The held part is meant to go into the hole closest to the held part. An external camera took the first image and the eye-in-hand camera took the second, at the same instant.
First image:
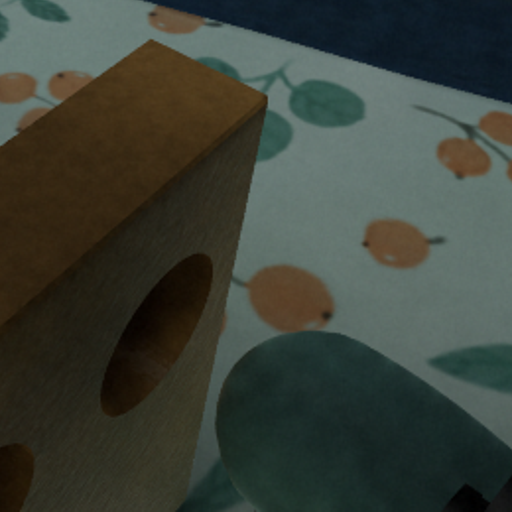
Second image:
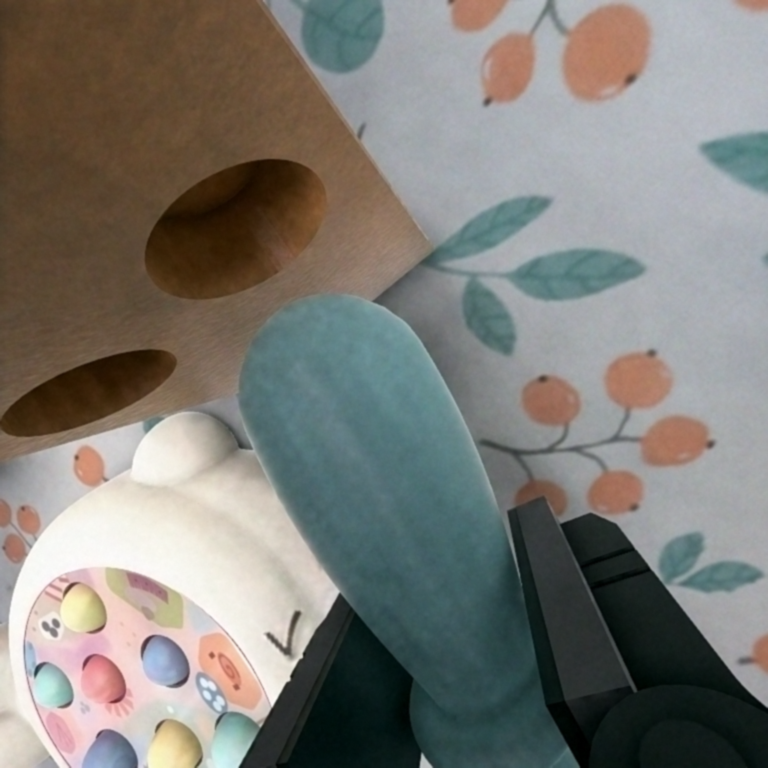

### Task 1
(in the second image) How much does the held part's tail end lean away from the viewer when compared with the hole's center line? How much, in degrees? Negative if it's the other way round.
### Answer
-0.8
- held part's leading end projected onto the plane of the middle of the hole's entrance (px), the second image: (244,234)
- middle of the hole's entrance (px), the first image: (159,336)
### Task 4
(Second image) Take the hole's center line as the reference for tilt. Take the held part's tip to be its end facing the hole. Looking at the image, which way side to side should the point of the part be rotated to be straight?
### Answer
Left
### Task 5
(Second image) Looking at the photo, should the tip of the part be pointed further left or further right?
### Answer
It should be pointed further left.
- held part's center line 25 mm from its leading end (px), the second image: (366,441)
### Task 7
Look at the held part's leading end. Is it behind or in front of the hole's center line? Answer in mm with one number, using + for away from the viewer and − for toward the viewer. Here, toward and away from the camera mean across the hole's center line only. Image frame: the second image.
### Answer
-2.1
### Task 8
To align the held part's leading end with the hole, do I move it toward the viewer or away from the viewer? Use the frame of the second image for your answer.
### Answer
away
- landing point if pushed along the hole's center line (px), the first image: (163,326)
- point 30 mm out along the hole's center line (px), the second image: (347,383)
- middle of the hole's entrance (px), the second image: (247,240)
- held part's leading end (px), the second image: (295,306)
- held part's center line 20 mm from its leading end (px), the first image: (336,445)
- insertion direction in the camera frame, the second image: [-0.57, -0.82, 0.02]
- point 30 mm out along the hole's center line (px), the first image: (309,434)
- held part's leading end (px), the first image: (235,372)
